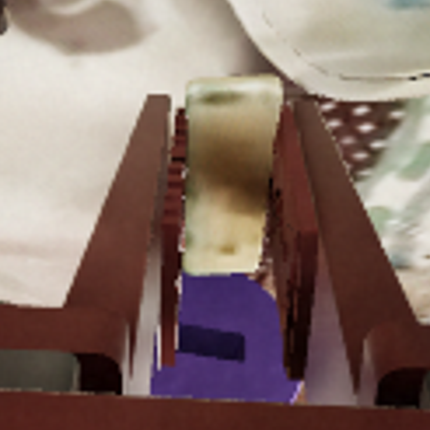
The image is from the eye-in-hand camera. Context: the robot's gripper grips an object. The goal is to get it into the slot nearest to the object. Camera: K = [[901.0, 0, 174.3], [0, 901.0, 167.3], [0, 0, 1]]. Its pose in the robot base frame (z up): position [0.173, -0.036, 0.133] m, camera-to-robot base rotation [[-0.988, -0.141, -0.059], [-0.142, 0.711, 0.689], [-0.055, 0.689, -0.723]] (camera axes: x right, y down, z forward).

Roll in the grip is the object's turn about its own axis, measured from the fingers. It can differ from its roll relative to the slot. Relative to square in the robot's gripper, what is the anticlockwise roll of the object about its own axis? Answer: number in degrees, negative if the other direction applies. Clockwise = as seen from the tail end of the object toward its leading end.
3
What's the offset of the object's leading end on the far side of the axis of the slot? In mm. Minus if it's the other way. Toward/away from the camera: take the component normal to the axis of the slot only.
8.5
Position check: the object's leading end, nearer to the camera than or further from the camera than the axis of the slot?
Further
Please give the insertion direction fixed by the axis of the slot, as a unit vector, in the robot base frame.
[0.06, 1.00, 0.00]
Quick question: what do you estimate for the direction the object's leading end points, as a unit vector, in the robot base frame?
[-0.13, 0.98, 0.16]
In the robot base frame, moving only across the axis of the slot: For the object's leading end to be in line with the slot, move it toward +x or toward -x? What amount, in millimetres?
0.6 mm +x
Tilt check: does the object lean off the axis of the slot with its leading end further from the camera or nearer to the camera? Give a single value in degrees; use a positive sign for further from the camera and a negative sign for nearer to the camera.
-6
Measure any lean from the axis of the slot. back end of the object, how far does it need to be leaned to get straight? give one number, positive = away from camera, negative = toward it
-6°
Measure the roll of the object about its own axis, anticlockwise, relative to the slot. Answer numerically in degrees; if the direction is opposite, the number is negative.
2
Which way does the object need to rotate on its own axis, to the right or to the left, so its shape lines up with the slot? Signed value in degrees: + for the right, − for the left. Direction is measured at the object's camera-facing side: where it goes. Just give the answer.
-2
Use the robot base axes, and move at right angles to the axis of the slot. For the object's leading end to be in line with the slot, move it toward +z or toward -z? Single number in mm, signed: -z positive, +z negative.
-8.6
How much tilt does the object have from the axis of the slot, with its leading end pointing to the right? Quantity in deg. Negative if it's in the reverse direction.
13
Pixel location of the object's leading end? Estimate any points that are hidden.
[218, 269]
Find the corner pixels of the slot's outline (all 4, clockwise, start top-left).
[158, 319], [245, 333], [245, 362], [155, 348]
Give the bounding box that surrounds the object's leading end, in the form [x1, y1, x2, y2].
[182, 261, 255, 276]
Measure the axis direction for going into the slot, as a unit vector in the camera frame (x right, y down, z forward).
[-0.20, 0.70, 0.68]
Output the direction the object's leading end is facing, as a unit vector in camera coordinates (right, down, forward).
[-0.02, 0.82, 0.57]
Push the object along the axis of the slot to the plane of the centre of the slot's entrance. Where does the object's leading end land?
[206, 302]
